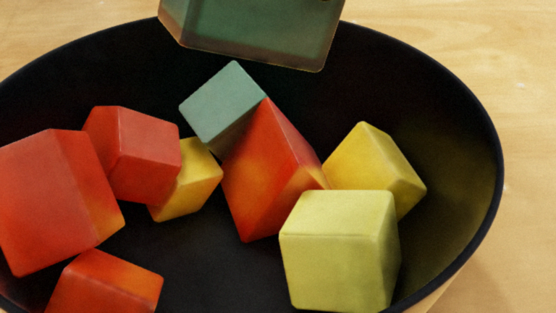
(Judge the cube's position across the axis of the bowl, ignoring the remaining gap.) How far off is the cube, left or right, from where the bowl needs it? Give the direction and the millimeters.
4.1 mm right
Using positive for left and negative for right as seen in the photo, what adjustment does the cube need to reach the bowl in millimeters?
+4.1 mm
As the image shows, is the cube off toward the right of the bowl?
Yes
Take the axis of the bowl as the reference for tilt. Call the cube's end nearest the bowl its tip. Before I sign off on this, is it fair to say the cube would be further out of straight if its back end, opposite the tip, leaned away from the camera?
Yes
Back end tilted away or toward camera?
away
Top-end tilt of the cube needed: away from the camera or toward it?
The top end needs tilting 14° toward the camera.
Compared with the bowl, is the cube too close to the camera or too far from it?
Too close
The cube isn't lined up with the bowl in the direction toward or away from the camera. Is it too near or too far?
Too near
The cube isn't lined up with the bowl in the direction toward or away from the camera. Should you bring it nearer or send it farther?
Farther
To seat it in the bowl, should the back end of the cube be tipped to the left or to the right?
left
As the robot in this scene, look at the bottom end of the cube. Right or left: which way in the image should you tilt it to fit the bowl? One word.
right
